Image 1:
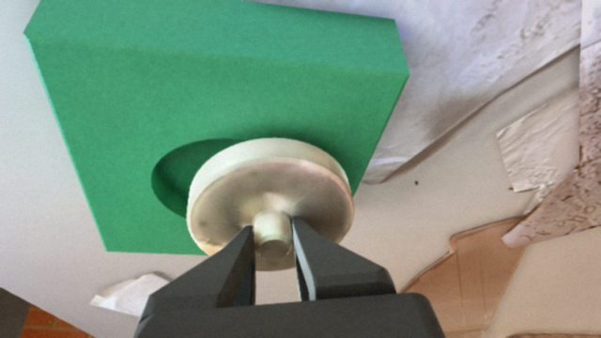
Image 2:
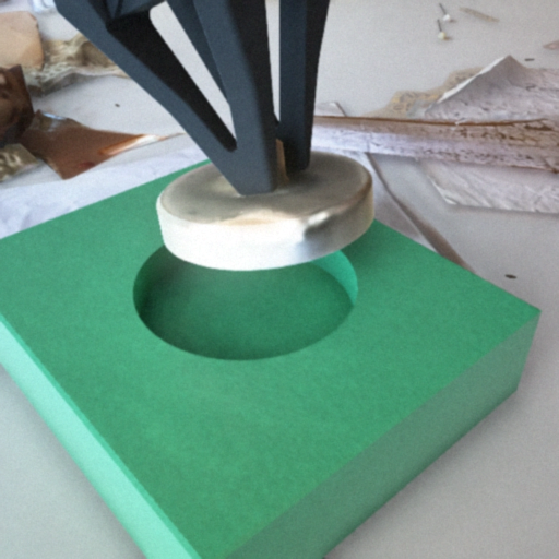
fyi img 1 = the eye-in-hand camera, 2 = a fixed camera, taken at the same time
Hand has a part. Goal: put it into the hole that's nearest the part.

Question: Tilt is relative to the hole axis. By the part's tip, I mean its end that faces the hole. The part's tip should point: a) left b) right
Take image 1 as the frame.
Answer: b
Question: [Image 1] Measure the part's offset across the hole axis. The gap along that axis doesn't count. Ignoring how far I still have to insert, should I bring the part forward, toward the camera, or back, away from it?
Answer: I should bring it back.
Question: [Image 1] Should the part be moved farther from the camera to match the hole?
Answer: Yes
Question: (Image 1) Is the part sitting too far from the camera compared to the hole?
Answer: No
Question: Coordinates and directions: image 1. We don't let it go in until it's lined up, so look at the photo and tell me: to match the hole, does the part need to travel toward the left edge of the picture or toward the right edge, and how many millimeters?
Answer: Toward the left edge, 17.7 mm
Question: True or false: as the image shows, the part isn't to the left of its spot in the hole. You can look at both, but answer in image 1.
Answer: True
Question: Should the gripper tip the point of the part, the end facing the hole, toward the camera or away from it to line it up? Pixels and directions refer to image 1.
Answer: Toward the camera
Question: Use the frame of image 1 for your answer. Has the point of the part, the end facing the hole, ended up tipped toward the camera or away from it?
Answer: Away from it
